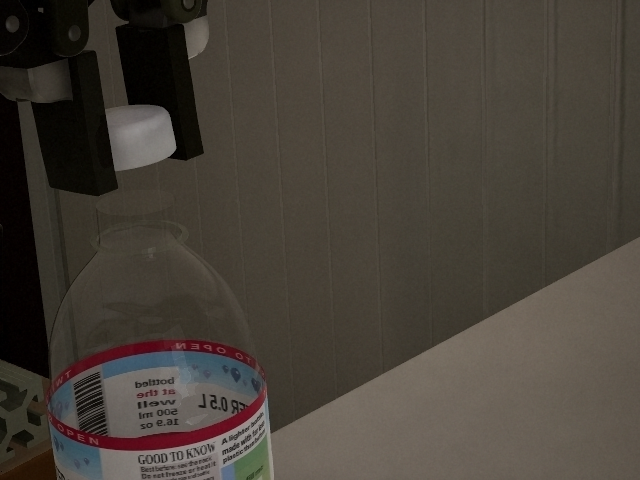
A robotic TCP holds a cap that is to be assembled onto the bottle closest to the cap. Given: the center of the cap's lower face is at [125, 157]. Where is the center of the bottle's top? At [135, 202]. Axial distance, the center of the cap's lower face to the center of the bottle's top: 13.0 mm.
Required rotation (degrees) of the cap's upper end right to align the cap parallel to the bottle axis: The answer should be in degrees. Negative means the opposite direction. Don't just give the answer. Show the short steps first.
Bottom at [125, 157]
10 mm back along its center line: [119, 122]
If it were straight, that would be at [122, 122]
The difference has a component of 2.8 px left
At about 3.67 px/mm, that's 2.8 / 3.67 = 0.8 mm
Its upper end leans asin(0.8 / 10) = 5° that way, so its bottom points right
So: 5

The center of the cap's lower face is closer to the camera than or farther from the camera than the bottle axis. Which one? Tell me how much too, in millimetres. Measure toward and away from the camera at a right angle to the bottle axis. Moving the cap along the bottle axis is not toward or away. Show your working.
Bottom at [125, 157], bottle at [135, 202]
Gap along the axis ≈ 13.0 mm
Pushed straight on, it lands at [130, 201]
Its miss has a component of 1.4 px farther from the camera
Scale that way ≈ 1.12 px/mm
Offset = 1.4 / 1.12 = 1.2 mm
So: farther, 1.2 mm

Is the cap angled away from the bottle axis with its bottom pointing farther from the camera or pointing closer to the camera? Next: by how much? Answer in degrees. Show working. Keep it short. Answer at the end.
Bottom at [125, 157]
10 mm back along its center line: [119, 122]
If it were straight, that would be at [122, 122]
The difference has a component of 0.3 px farther from the camera
At about 0.95 px/mm, that's 0.3 / 0.95 = 0.3 mm
Its upper end leans asin(0.3 / 10) = 2° that way, so its bottom points closer to the camera
So: closer, 2°
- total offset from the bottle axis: 2.0 mm
